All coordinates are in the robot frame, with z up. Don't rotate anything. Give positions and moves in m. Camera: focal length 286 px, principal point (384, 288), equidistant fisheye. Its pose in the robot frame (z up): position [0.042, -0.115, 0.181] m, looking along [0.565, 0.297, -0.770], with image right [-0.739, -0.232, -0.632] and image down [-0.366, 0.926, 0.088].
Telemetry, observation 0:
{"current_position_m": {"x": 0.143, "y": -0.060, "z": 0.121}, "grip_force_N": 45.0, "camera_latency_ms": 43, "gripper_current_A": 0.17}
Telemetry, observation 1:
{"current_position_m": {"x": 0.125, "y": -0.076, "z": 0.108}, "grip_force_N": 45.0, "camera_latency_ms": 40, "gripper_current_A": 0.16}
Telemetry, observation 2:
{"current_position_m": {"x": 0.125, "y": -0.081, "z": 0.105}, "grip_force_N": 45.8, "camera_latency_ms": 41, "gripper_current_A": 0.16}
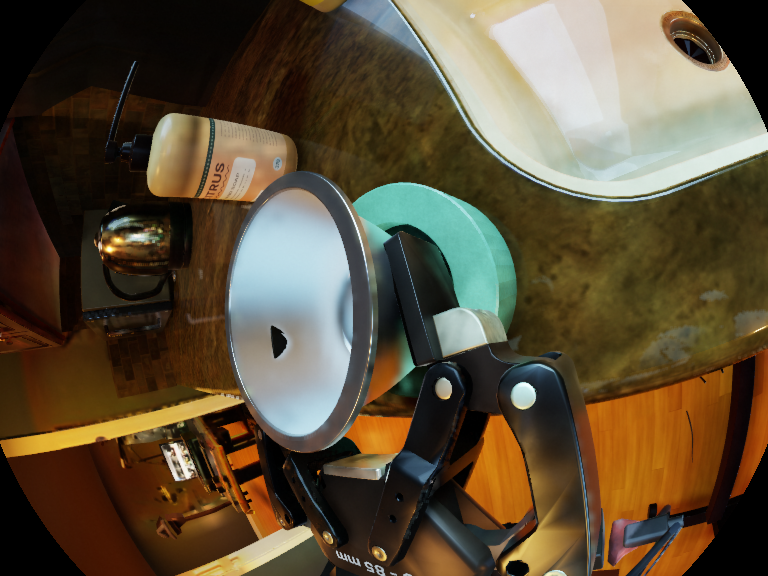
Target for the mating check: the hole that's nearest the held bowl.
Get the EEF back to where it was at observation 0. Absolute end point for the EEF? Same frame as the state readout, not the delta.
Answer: {"x": 0.143, "y": -0.060, "z": 0.121}
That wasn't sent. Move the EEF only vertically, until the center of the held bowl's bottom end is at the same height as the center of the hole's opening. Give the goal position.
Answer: {"x": 0.125, "y": -0.081, "z": 0.099}
